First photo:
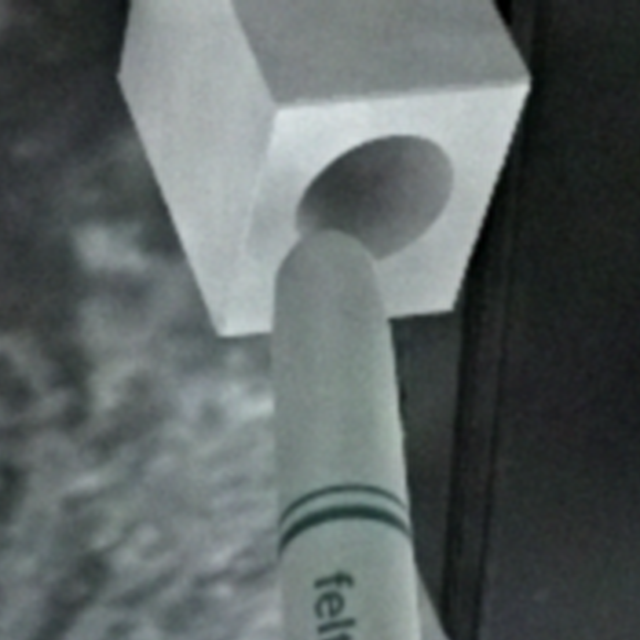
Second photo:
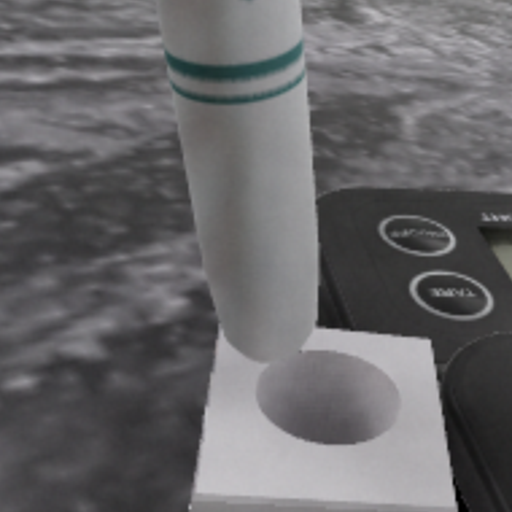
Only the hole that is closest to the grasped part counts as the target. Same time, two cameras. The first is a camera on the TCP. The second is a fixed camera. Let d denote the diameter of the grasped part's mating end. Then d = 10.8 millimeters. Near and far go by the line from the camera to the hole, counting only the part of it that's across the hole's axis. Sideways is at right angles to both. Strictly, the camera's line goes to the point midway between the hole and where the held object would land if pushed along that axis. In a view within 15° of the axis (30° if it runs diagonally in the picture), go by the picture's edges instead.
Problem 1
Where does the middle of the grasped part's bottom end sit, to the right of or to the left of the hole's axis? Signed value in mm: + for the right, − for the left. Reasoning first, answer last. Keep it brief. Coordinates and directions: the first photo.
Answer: Leading end at (324, 250), hole at (373, 202)
Gap along the axis ≈ 5.3 mm
Pushed straight in, it lands at (306, 208)
Its miss has a component of 64.4 px to the left
Scale that way ≈ 11.62 px/mm
Offset = 64.4 / 11.62 = 5.5 mm
Answer: -5.5
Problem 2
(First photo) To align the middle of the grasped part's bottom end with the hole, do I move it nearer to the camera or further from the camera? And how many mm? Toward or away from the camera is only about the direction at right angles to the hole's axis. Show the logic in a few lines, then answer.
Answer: The first photo: leading end at (324, 250), hole at (373, 202)
The second photo: leading end at (273, 346), hole at (329, 394)
Let g be the gap along the axis, d the offset away from the first photo's camera, and s the offset to the right in the first photo
s ≈ -5.5 mm
In the first photo it looks 1.6 mm out along the axis: 0.74 g + 0.67 d + 0.01 s = 1.6
In the second photo it looks 3.6 mm out along the axis: 0.78 g - 0.49 d + 0.39 s = 3.6
Solving: g = 5.3 mm, d = -3.3 mm
Answer: Further, 3.3 mm
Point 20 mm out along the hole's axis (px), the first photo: (446, 364)
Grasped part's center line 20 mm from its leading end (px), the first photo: (337, 431)
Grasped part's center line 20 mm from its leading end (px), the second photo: (251, 173)
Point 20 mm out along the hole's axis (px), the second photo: (367, 227)
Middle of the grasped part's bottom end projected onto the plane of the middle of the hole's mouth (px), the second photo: (265, 388)
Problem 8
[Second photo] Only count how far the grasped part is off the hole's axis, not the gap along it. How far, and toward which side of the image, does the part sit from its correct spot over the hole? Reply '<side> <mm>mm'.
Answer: left 6.5mm
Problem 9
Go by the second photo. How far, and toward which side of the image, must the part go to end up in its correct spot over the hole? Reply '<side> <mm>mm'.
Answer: right 6.5mm
